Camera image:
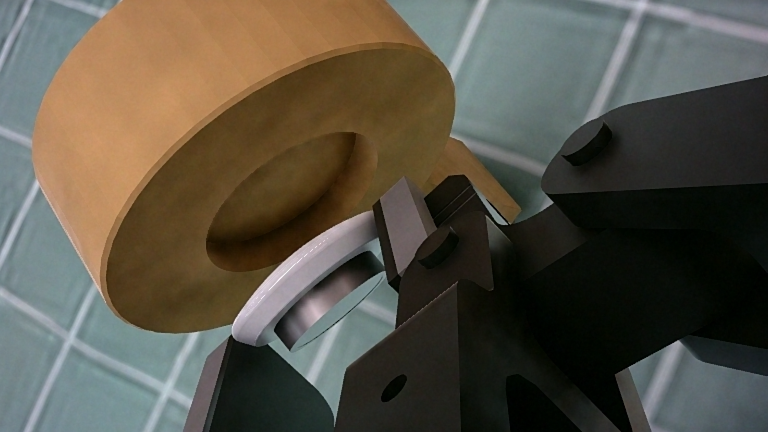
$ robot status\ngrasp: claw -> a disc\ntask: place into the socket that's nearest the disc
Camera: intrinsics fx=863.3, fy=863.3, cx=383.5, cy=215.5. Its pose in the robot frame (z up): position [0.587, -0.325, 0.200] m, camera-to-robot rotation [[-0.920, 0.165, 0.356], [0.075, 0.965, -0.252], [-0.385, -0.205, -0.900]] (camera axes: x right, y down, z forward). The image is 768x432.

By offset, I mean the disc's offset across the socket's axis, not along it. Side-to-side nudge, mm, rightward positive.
4.8 mm

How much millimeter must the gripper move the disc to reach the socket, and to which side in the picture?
4.8 mm to the right

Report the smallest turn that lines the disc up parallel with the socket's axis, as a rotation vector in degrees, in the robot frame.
[12, 8, 0]

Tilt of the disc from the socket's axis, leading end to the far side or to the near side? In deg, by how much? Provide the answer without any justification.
Near side, 14 degrees

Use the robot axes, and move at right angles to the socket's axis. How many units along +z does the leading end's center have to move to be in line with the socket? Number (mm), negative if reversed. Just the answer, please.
-2.1

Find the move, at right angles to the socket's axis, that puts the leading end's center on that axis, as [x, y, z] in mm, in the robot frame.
[-3.7, -2.4, -2.1]

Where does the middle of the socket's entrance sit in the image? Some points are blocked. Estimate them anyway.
[295, 205]

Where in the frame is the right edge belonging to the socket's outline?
[375, 148]

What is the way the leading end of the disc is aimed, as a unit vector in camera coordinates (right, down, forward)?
[-0.64, -0.75, 0.17]

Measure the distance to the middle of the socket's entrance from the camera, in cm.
13.8 cm

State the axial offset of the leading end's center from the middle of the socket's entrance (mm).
8.0 mm

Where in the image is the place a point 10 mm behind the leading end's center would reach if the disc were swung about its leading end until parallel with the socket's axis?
[330, 307]

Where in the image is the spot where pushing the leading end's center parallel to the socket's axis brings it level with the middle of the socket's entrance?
[269, 220]
